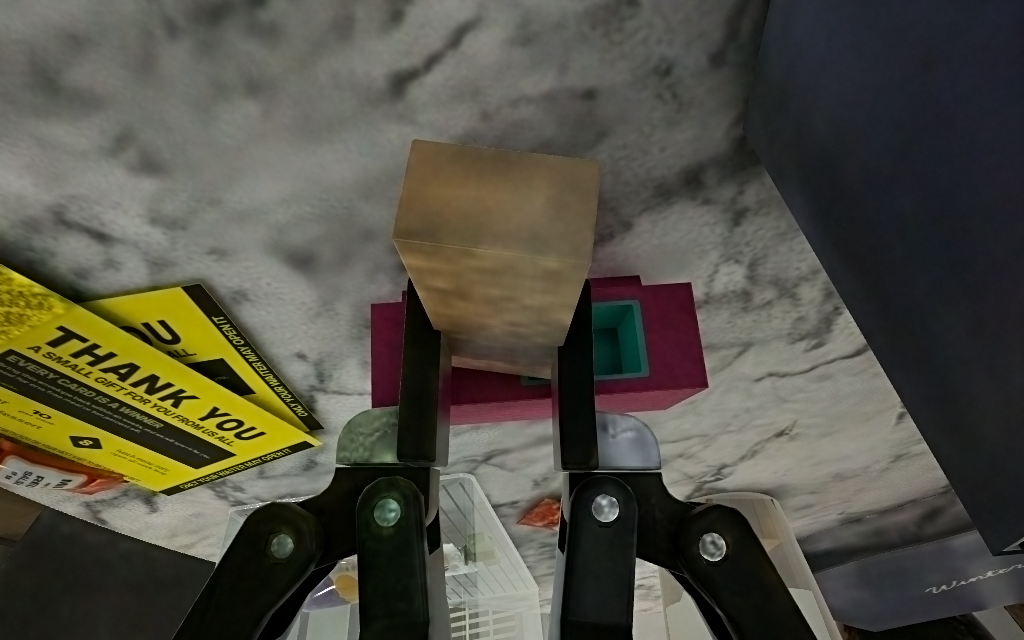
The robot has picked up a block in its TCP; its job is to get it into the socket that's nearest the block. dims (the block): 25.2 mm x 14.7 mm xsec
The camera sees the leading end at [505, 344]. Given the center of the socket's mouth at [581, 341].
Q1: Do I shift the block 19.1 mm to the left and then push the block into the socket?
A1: Not yet. That move goes the wrong way. Turn the block 12° anticlockwise, as seen from its rear end. Move the block 19.1 mm to the right. Then guide it straight in.
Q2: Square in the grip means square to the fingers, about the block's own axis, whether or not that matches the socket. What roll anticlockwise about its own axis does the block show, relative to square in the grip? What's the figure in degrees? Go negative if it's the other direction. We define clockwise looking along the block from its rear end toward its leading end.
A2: -8
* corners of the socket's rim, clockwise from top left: [522, 311], [632, 304], [642, 372], [527, 380]
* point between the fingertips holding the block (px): [499, 291]
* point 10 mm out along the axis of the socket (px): [586, 331]
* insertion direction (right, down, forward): [-0.01, 0.28, 0.96]
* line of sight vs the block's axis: 14°
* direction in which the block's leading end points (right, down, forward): [0.00, 0.29, 0.96]
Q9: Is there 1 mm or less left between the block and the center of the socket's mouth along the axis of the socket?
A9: yes
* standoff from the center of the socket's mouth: 0.5 mm
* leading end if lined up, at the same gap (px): [581, 341]
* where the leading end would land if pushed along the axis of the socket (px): [505, 344]
